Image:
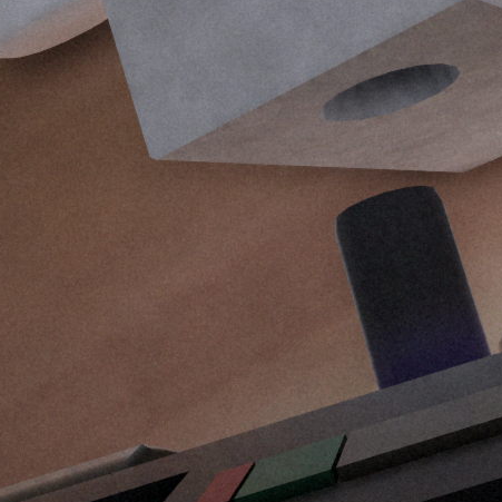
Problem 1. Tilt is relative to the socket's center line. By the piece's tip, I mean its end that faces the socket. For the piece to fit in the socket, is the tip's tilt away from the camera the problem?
Yes
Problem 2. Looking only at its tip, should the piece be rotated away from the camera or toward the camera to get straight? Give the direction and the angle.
Toward the camera, 5°
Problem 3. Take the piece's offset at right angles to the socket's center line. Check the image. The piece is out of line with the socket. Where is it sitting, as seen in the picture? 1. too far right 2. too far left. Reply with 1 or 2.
2
